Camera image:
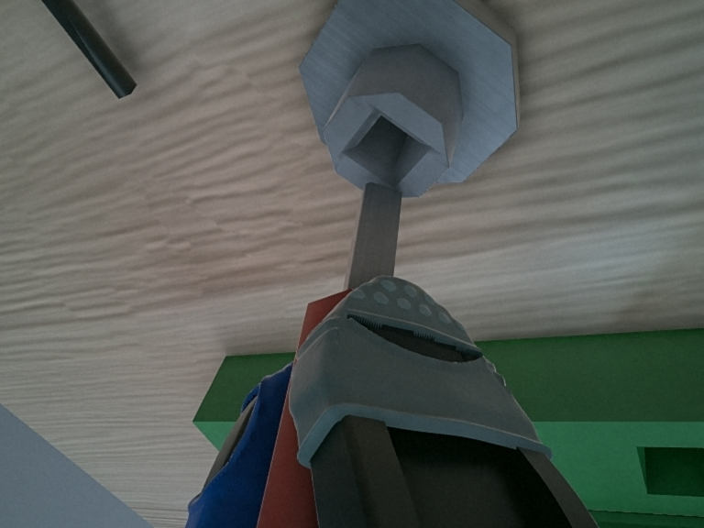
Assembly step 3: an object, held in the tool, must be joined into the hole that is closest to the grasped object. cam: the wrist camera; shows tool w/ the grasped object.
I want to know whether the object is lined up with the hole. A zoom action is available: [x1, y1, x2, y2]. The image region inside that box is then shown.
[190, 60, 450, 320]
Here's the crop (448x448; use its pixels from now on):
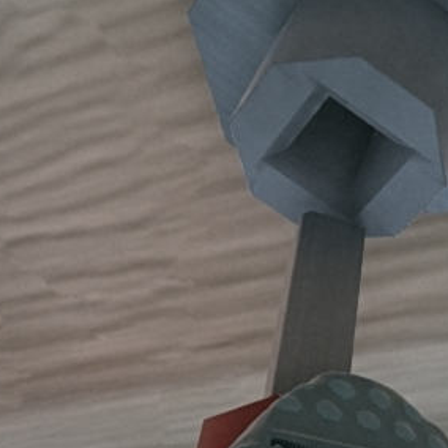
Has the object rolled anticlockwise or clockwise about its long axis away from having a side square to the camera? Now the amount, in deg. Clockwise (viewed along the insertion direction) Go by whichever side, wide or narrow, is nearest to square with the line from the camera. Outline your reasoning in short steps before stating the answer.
Across its leading end, its midline runs from (298, 226) to (357, 241)
Square to the camera, that would run from (297, 230) to (357, 238)
So it's rolled about 8° clockwise
Answer: 8 degrees clockwise
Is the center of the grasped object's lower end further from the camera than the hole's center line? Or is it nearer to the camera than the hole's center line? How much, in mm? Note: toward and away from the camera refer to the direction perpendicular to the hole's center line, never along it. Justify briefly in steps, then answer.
Leading end at (327, 234), hole at (336, 155)
Gap along the axis ≈ 3.3 mm
Pushed straight in, it lands at (334, 217)
Its miss has a component of 59.0 px further from the camera
Scale that way ≈ 6.87 px/mm
Offset = 59.0 / 6.87 = 8.6 mm
Answer: 8.6 mm further
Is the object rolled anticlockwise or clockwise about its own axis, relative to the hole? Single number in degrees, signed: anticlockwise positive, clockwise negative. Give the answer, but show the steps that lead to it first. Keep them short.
Across its leading end, its midline runs from (298, 226) to (357, 241)
Matched to the hole, that would run from (301, 219) to (352, 248)
So it's rolled about 19° anticlockwise
Answer: 19
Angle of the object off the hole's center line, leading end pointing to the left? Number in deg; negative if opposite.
8
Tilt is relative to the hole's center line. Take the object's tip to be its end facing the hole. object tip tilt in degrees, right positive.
-8
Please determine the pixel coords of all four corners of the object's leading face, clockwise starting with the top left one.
(305, 203), (365, 218), (349, 263), (291, 249)
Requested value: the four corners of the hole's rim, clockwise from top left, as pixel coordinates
(321, 88), (409, 151), (350, 216), (266, 158)
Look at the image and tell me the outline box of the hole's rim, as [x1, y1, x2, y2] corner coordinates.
[266, 88, 409, 216]
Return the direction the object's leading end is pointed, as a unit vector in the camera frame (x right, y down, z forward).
[0.12, -0.71, 0.69]
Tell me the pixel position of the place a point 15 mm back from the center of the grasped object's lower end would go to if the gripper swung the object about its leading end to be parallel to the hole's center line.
(295, 318)
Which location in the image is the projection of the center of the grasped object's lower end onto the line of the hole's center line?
(329, 171)
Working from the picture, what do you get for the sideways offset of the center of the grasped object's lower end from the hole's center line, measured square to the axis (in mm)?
8.9
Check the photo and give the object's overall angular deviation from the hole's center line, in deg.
8
